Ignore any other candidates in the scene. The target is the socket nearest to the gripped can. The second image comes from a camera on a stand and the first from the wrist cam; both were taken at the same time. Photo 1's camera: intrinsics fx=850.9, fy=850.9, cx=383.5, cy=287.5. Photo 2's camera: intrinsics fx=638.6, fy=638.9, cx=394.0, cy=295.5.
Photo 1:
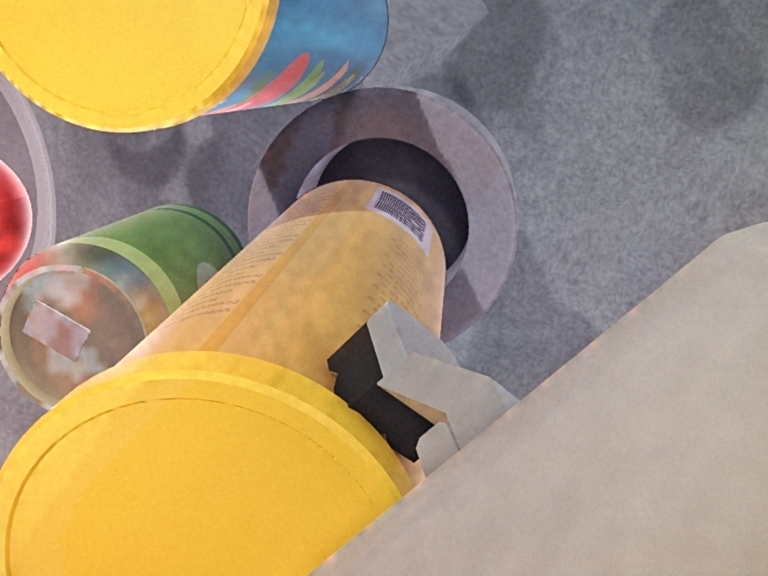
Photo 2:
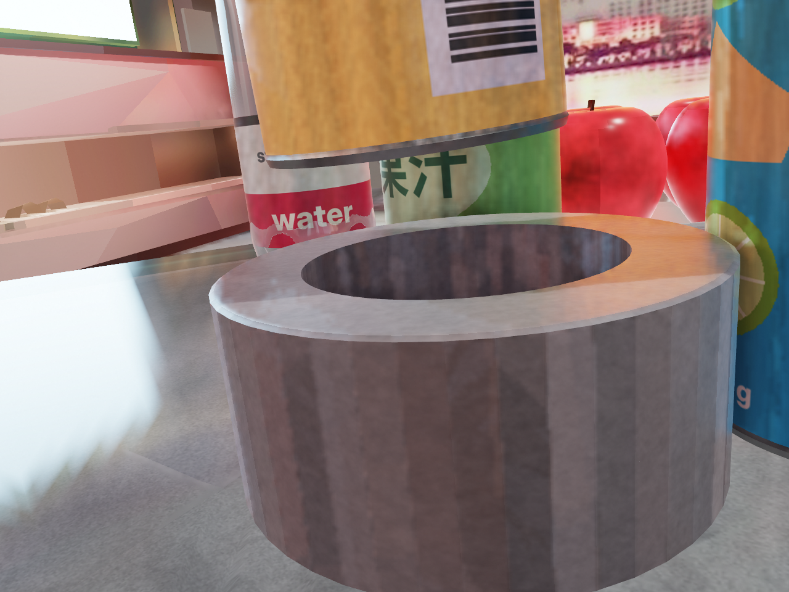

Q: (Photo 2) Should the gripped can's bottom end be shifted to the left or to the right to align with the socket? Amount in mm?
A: 8.3 mm right
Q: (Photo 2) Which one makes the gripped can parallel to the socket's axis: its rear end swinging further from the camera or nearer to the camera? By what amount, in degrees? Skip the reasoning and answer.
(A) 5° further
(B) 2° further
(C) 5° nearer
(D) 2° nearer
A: B
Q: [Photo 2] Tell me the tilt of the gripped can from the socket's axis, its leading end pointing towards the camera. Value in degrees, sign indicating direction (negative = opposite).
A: -2
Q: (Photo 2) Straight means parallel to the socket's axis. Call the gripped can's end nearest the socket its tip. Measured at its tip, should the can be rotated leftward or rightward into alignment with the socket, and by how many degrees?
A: Leftward, 3°
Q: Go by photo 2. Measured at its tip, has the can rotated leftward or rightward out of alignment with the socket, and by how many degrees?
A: Rightward, 3°
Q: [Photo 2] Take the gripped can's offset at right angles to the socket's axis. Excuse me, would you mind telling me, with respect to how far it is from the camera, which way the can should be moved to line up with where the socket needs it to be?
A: Nearer the camera
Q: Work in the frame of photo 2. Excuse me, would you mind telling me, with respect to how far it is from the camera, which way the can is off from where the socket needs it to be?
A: Too far from the camera
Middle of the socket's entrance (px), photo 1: [379, 227]
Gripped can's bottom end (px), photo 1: [356, 267]
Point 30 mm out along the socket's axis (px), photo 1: [368, 241]
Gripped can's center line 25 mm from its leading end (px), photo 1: [348, 284]
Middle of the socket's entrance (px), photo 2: [461, 253]
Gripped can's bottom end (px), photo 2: [415, 143]
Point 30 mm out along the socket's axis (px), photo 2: [451, 115]
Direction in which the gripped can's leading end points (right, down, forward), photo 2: [0.14, 0.95, 0.29]
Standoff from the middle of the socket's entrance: 24.7 mm
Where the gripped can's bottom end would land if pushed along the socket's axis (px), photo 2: [424, 248]
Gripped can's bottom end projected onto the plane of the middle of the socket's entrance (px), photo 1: [366, 254]
